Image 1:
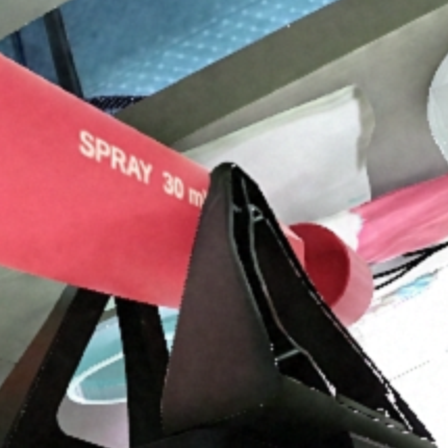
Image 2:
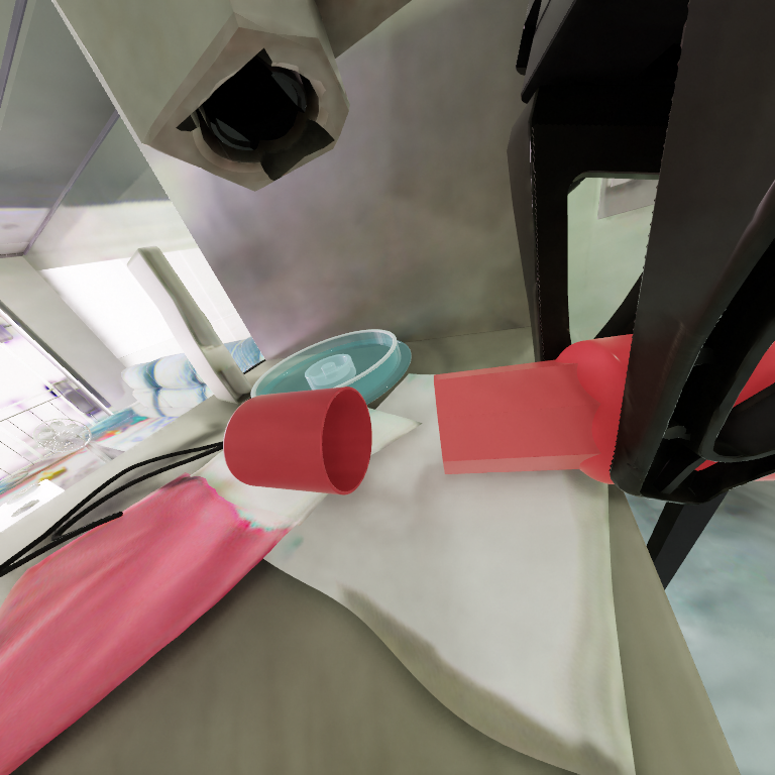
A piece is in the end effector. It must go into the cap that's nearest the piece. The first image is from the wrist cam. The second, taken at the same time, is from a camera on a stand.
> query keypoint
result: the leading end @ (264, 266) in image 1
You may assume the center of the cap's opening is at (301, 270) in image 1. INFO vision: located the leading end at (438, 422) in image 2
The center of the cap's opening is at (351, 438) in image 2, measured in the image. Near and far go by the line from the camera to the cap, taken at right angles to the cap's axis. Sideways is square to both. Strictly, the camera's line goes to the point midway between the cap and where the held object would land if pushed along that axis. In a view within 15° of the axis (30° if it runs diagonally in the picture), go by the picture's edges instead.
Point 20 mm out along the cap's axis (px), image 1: (279, 258)
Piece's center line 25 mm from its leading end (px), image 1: (216, 249)
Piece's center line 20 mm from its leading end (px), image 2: (513, 416)
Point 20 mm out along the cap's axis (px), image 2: (411, 438)
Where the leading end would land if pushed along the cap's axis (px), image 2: (351, 424)
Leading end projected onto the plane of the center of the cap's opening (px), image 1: (297, 283)
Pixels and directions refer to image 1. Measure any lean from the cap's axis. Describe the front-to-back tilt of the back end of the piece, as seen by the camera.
Leaning away from the camera
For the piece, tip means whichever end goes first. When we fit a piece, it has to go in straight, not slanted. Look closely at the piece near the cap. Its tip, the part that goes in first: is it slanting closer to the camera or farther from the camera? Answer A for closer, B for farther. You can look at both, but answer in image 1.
A
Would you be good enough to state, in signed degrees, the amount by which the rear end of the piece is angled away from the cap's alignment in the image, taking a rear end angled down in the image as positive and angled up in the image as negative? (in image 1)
+5°
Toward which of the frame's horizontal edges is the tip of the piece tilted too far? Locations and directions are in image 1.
Toward the top edge
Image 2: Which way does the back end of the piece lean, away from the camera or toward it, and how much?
Away from the camera, 7 degrees.
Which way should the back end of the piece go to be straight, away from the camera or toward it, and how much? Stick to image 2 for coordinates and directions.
Toward the camera, 7 degrees.
